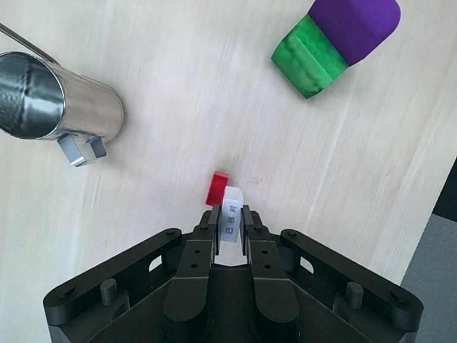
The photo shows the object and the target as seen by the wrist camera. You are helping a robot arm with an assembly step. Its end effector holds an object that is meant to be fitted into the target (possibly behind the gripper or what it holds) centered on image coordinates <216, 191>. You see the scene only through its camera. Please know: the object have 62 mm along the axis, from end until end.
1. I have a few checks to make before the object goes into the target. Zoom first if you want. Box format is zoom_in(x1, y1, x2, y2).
zoom_in(190, 140, 290, 240)
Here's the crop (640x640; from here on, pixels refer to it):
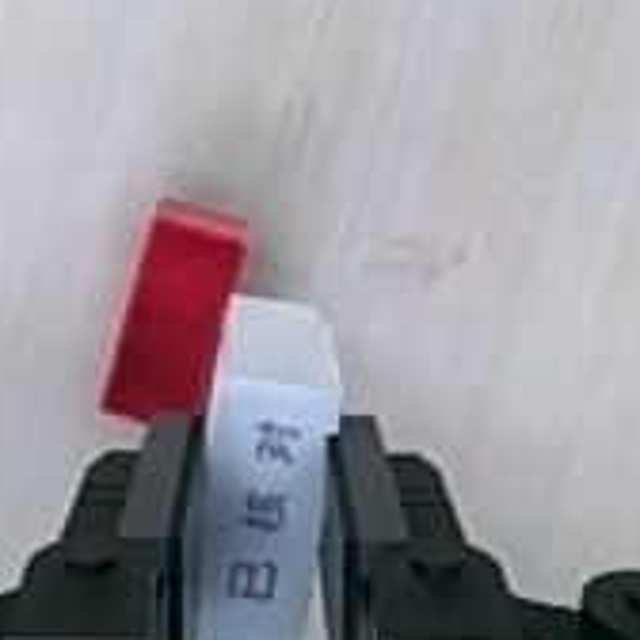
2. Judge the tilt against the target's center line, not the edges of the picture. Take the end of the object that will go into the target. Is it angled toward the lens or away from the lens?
Away from the lens
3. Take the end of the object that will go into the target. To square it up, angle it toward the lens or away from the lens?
Toward the lens
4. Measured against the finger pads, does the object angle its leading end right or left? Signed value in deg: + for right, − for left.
-0.8
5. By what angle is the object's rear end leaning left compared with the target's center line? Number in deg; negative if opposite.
0.7
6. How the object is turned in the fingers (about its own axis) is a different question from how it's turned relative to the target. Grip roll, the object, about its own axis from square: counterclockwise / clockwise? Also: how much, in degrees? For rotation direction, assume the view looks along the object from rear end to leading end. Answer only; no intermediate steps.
clockwise, 8.8°
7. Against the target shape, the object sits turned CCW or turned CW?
CCW
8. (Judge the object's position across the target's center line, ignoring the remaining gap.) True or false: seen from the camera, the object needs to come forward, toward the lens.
True
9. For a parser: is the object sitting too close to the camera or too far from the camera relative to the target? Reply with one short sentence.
It is too far from the camera.
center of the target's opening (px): (172, 328)
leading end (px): (257, 399)
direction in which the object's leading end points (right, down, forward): [0.00, -0.07, 1.00]
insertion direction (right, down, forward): [-0.01, -0.16, 0.99]
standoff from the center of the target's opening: 7.9 mm
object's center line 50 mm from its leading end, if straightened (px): (263, 523)
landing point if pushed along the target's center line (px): (257, 385)
